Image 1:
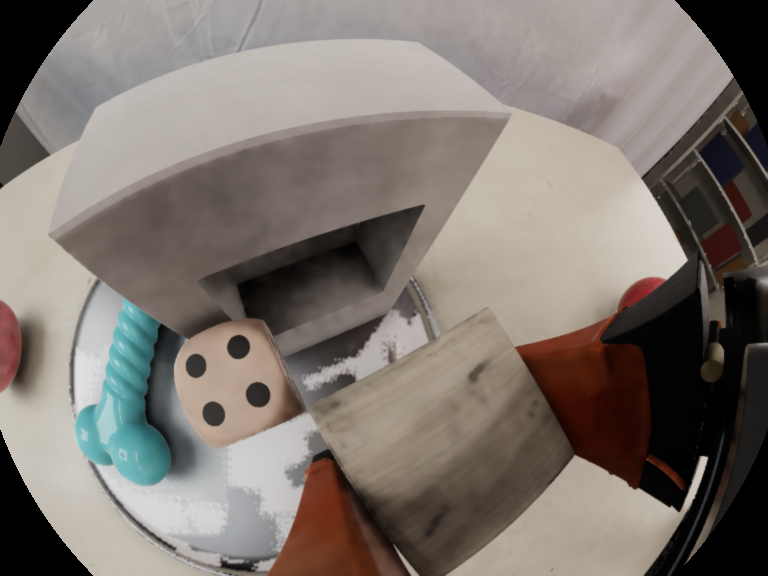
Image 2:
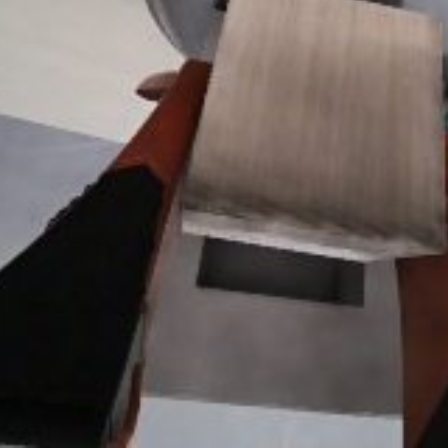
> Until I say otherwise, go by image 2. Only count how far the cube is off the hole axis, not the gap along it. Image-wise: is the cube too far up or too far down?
Too far up
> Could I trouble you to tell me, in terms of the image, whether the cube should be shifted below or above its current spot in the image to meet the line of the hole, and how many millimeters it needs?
Below, 8.9 mm
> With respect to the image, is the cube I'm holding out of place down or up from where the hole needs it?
up
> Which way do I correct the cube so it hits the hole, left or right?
right
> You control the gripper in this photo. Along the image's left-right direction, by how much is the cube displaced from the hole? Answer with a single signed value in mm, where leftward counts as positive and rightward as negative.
+7.7 mm
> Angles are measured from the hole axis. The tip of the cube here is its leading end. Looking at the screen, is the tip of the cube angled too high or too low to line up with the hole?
Too high
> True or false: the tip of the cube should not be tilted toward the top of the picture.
True
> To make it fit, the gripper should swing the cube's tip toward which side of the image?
Left
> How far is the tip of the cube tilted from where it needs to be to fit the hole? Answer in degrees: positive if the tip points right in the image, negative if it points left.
+3°
